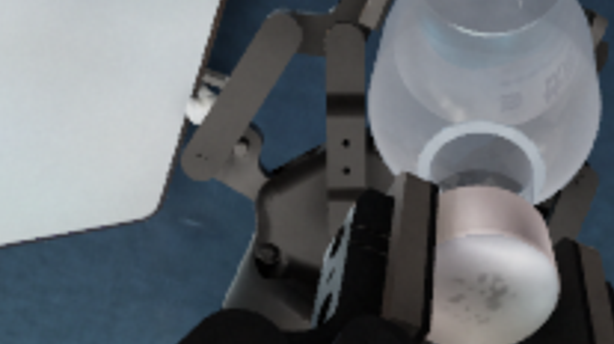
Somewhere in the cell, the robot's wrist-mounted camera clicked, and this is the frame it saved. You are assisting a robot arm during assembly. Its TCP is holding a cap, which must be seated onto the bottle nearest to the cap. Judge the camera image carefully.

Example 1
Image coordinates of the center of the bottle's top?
(481, 175)

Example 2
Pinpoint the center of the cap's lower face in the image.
(474, 247)

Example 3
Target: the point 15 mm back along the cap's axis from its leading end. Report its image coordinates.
(480, 298)

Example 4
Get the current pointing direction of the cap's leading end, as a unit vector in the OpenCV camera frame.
[-0.07, -0.63, 0.78]

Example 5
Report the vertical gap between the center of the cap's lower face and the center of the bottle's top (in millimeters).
34.3 mm

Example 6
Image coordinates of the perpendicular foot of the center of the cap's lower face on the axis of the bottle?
(476, 278)

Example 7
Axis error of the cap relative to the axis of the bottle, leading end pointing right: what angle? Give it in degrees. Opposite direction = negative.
-6.0

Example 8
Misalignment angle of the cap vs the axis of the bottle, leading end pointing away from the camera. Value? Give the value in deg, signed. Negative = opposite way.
5.6

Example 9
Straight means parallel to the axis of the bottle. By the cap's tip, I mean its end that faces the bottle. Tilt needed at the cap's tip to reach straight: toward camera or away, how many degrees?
Toward, 5.6°

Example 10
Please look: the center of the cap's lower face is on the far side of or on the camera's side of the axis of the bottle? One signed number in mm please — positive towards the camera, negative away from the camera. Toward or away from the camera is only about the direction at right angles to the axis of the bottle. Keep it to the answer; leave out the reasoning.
8.9

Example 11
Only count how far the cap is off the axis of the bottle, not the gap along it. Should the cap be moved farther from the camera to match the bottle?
Yes
